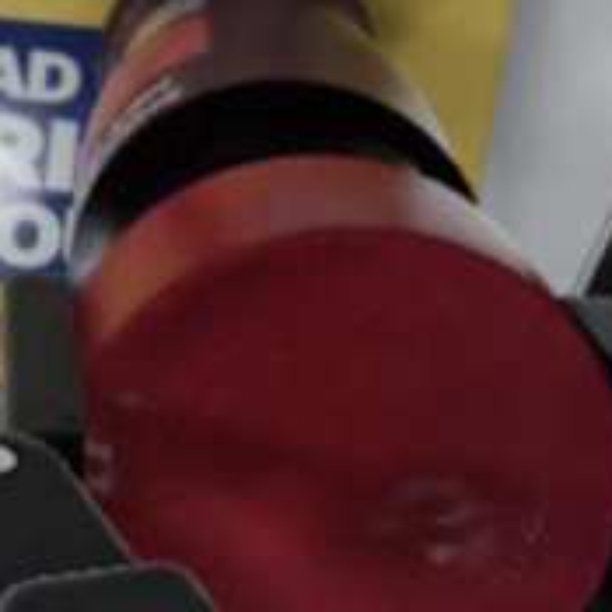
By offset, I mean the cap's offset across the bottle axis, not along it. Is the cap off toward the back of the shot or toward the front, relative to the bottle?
Toward the front
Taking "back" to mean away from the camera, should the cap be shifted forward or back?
back
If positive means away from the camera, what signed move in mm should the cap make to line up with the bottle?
+3.3 mm
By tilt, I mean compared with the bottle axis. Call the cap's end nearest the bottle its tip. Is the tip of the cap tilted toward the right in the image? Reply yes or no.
no
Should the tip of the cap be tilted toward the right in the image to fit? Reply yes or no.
yes
